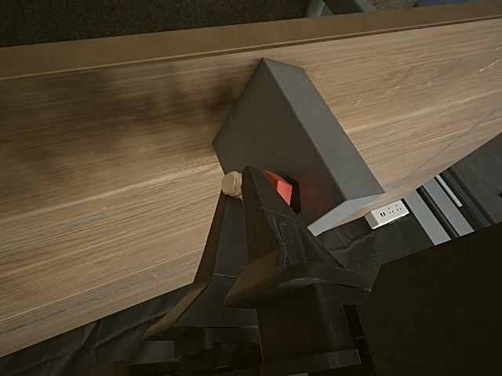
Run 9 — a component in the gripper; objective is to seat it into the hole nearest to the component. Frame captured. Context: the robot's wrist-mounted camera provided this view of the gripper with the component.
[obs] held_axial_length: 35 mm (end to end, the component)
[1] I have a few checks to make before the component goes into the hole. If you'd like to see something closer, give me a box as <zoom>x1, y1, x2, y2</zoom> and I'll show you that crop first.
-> <zoom>200, 130, 330, 260</zoom>
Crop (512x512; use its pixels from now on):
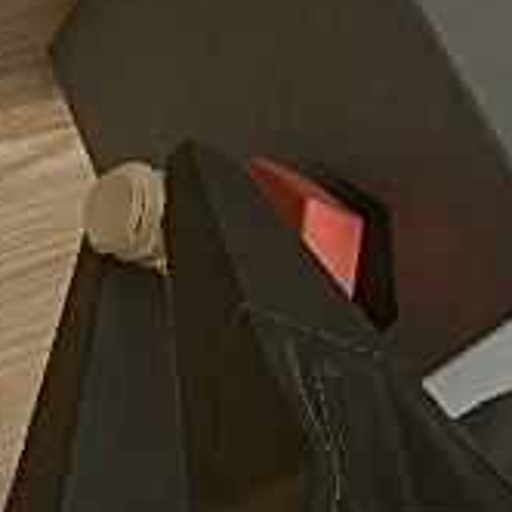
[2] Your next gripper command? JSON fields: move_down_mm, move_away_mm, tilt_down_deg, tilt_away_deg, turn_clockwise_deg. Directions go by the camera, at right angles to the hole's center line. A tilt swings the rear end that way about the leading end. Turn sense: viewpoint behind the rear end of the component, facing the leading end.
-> {"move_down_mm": 0.1, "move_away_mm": 0.0, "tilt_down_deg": 19, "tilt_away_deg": 8, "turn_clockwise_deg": 0}
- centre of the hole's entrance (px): (325, 264)
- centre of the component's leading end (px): (293, 268)
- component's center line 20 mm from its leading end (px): (196, 234)
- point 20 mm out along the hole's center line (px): (221, 279)
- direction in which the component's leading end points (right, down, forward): [0.71, 0.25, 0.66]
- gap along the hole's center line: 6 mm
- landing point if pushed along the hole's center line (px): (325, 263)
